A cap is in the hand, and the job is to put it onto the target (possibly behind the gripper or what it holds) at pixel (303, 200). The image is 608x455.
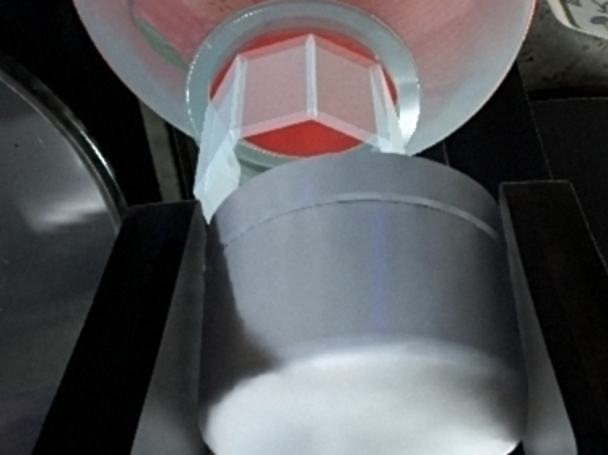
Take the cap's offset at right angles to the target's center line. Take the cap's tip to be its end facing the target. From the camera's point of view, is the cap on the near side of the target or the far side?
The near side.
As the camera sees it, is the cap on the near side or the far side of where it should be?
the near side
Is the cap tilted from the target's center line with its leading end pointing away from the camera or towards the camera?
Towards
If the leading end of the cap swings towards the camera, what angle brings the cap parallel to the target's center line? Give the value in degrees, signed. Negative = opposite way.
-15
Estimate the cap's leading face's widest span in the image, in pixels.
298 px
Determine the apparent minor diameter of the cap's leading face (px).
170 px
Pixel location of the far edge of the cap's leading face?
(354, 318)
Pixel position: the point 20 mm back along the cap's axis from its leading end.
(369, 431)
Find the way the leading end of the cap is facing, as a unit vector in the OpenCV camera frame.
[-0.01, -0.68, 0.74]
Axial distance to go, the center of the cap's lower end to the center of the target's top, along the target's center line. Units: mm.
12 mm
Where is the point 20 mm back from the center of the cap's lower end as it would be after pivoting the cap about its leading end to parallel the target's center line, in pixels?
(365, 398)
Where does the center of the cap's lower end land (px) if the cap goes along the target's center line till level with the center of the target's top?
(349, 170)
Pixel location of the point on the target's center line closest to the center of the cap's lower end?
(303, 272)
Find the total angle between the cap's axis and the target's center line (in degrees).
15 deg
